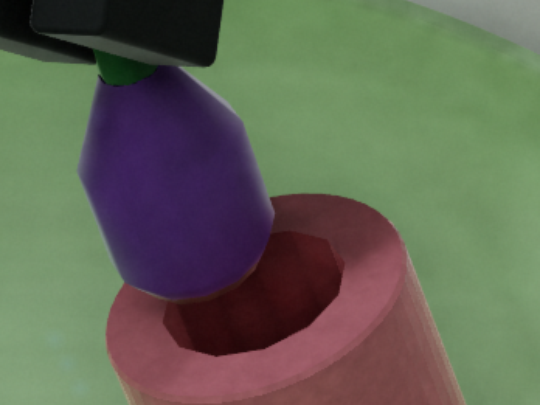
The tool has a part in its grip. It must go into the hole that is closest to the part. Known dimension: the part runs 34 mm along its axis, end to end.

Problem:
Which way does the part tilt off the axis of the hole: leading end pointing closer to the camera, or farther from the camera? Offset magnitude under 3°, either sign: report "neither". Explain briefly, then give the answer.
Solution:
If it were straight, the part would be seen about 55° from end-on
It's seen about 55° from end-on
Its rear end leans 55 - 55 = 0°
Final answer: neither
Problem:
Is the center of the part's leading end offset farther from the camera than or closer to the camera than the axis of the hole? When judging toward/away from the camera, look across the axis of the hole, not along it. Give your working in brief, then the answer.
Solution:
Leading end at x=203, y=267, hole at x=253, y=292
Gap along the axis ≈ 3.1 mm
Pushed straight in, it lands at x=214, y=293
Its miss has a component of 14.1 px farther from the camera
Scale that way ≈ 6.33 px/mm
Offset = 14.1 / 6.33 = 2.2 mm
Final answer: farther
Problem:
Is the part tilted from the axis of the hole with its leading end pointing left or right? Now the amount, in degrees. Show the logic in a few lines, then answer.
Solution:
Leading end at x=203, y=267
20 mm back along its center line: x=140, y=93
If it were straight, that would be at x=132, y=96
The difference has a component of 8.1 px right
At about 11.31 px/mm, that's 8.1 / 11.31 = 0.7 mm
Its rear end leans asin(0.7 / 20) = 2° that way, so its leading end points left
Final answer: 2° left
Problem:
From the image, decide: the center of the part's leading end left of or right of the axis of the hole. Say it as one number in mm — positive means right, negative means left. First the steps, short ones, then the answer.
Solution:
Leading end at x=203, y=267, hole at x=253, y=292
Gap along the axis ≈ 3.1 mm
Pushed straight in, it lands at x=214, y=293
Its miss has a component of 36.6 px left
Scale that way ≈ 11.0 px/mm
Offset = 36.6 / 11.0 = 3.3 mm
Final answer: -3.3
